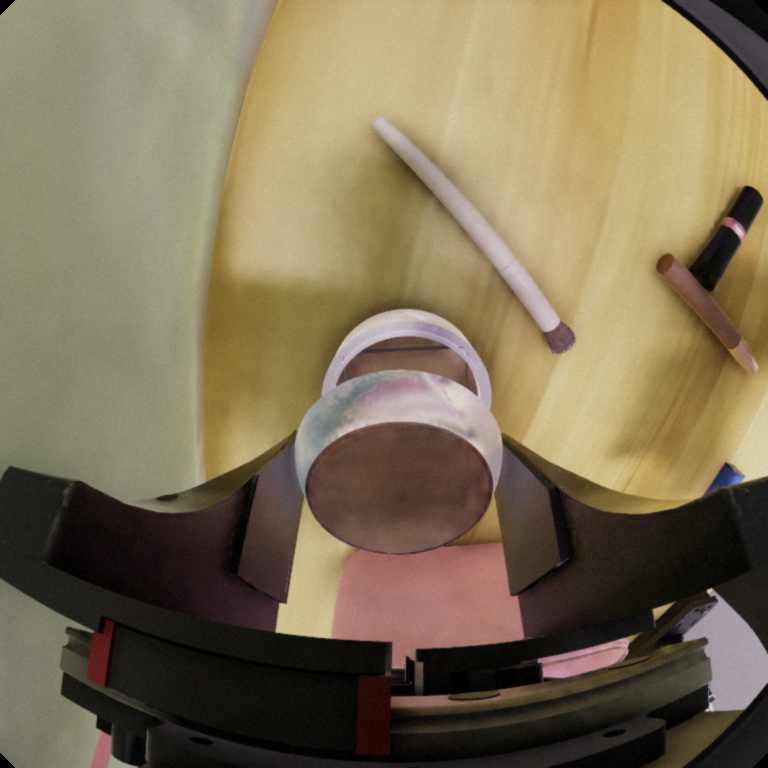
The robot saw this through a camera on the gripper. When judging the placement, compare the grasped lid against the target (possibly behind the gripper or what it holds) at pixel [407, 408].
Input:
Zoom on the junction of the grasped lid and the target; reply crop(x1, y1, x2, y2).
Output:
crop(220, 240, 550, 570)
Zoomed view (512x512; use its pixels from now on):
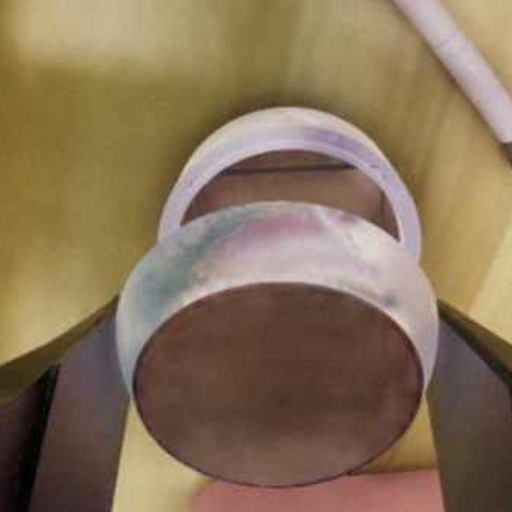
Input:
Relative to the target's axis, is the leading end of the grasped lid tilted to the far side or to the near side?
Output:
near side
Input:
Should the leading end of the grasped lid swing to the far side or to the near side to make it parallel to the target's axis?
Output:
far side
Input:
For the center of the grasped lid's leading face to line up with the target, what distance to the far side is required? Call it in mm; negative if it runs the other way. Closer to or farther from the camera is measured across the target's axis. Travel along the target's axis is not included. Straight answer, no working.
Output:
-4.9
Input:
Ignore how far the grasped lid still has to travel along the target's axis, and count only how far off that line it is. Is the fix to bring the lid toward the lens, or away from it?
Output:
Toward the lens, 4.9 mm.
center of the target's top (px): [290, 261]
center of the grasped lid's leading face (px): [277, 349]
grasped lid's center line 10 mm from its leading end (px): [277, 379]
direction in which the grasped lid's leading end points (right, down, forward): [0.02, -0.47, 0.88]
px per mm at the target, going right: 3.6
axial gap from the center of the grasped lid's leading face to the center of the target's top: 34.1 mm
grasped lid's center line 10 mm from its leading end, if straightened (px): [277, 377]
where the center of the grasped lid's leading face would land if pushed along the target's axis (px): [276, 277]
